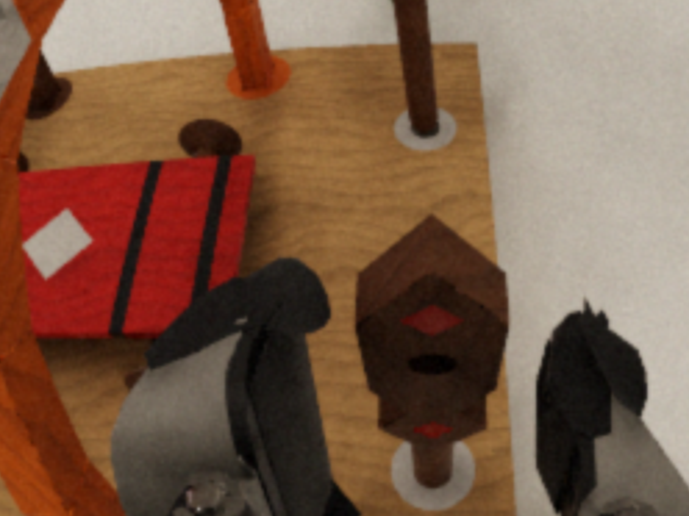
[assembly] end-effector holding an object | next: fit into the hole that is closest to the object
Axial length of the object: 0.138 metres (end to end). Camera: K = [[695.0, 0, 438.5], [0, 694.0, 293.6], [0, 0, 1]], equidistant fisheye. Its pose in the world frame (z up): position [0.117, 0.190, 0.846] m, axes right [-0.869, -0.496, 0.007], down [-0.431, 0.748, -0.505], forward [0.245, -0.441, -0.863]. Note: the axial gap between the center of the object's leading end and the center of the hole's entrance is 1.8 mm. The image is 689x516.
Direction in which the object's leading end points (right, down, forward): [0.07, 0.53, 0.85]
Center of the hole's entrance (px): [425, 127]
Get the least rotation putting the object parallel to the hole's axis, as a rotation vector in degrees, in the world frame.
[1, -5, 0]
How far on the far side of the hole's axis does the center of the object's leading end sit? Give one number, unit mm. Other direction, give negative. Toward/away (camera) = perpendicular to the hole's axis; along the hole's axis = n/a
-0.2
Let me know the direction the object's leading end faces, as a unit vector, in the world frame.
[-0.08, -0.01, -1.00]
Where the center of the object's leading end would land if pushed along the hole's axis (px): [424, 127]
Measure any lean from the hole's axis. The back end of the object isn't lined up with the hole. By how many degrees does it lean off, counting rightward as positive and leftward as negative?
-4°
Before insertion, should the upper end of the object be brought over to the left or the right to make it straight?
right
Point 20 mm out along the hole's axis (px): [424, 89]
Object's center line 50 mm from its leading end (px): [411, 18]
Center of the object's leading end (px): [424, 124]
